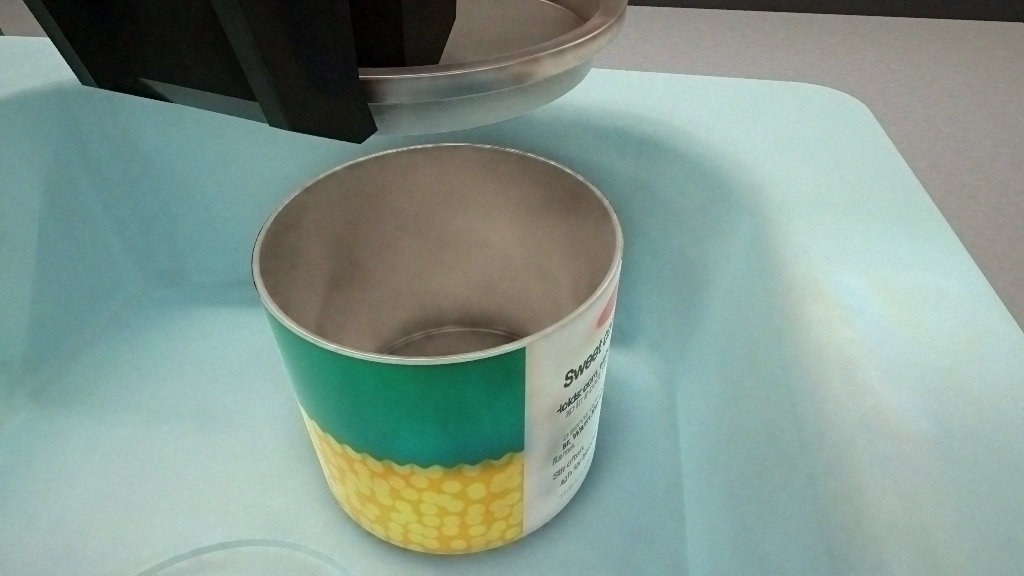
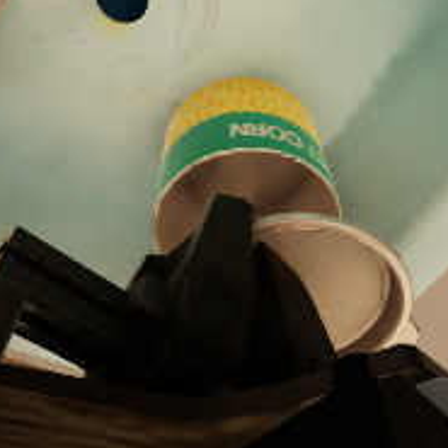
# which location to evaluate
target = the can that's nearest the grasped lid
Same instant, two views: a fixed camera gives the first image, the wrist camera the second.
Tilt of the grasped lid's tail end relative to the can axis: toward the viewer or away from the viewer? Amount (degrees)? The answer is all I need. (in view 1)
1° toward
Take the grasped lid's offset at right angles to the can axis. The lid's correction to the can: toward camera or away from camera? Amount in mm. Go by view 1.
Toward camera, 11.2 mm.
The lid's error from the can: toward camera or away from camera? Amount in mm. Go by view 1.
Away from camera, 11.2 mm.
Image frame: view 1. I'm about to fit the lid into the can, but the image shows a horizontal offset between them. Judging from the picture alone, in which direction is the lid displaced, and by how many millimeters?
Left, 1.0 mm.
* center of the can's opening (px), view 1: (440, 227)
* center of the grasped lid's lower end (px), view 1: (416, 51)
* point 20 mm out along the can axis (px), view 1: (429, 113)
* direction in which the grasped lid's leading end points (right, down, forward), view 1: [0.01, 0.75, 0.66]
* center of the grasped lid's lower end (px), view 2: (292, 290)
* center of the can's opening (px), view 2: (248, 230)
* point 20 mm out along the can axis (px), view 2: (251, 275)
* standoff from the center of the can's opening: 25.0 mm
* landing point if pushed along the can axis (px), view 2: (283, 233)
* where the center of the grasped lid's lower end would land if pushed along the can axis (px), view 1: (431, 192)
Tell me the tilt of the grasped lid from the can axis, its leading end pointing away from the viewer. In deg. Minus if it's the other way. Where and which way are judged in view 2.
1
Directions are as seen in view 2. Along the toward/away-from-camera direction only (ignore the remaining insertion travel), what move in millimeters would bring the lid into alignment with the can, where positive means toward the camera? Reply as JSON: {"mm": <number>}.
{"mm": 2.9}
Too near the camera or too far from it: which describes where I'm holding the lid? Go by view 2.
Too far from it.
